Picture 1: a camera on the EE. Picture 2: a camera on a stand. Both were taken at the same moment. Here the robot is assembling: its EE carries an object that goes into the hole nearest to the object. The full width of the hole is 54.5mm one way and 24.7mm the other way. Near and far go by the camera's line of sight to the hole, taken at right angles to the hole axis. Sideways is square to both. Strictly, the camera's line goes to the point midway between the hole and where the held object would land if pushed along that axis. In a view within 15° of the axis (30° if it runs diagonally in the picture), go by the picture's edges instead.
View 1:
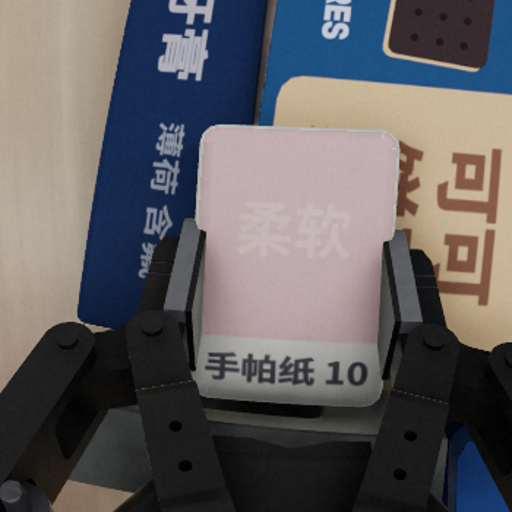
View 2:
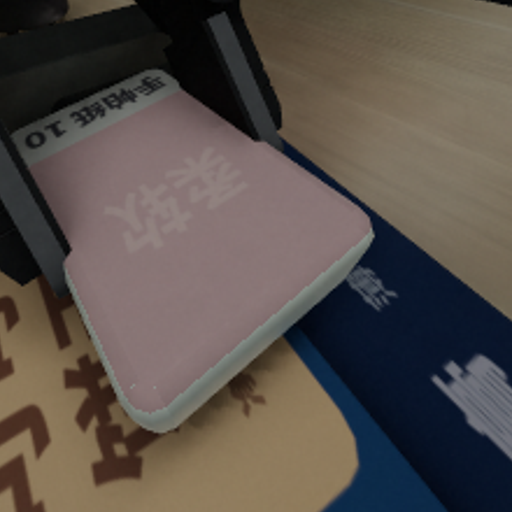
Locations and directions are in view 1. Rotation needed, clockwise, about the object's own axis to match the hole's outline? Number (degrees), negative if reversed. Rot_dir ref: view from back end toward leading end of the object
7.4
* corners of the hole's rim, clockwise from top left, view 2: (48, 102), (195, 53), (189, 110), (61, 161)
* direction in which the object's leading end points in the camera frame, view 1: [-0.07, 0.98, -0.20]
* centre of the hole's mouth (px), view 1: (230, 400)
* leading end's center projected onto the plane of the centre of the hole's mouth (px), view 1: (283, 407)
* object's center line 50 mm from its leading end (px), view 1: (295, 223)
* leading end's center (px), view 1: (283, 397)
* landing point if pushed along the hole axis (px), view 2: (87, 116)
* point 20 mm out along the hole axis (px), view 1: (233, 333)
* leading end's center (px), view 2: (91, 121)
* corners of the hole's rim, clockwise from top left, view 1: (126, 397), (153, 381), (327, 399), (321, 419)
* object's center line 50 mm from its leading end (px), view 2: (184, 238)
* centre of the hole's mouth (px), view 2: (129, 106)
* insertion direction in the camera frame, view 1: [-0.06, 0.98, -0.18]
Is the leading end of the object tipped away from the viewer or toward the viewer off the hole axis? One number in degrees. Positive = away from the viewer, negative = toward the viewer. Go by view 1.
-1.2
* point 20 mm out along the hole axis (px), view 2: (161, 138)
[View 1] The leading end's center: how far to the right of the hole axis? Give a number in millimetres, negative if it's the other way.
15
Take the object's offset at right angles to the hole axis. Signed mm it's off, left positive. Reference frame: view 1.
-15 mm
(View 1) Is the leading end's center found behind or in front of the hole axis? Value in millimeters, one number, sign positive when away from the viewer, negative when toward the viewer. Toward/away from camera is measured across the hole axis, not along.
-4
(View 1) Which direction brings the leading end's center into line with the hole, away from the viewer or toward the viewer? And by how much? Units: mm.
away, 4 mm
